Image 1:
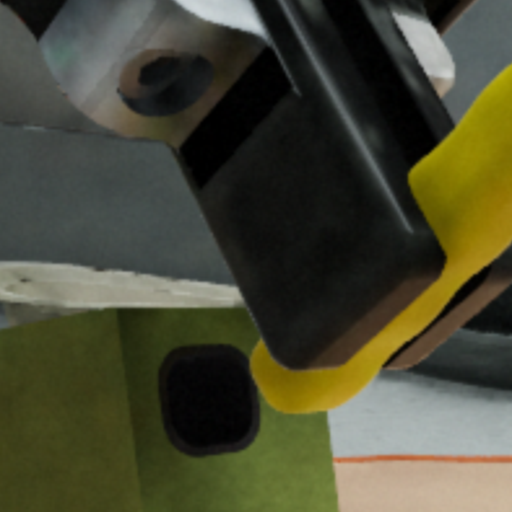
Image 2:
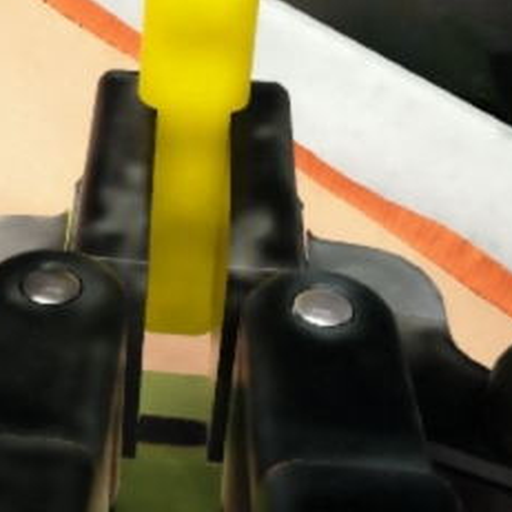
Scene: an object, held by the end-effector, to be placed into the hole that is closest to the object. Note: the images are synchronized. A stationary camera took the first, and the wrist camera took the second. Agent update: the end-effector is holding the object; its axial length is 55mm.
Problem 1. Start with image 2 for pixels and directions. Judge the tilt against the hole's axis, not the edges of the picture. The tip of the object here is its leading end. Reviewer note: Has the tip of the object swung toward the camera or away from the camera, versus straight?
The tip has swung 30.3° away from the camera.
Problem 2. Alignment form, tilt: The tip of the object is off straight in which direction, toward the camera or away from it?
The tip is off straight by 30.3° away from the camera.
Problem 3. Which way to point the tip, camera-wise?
Toward the camera.
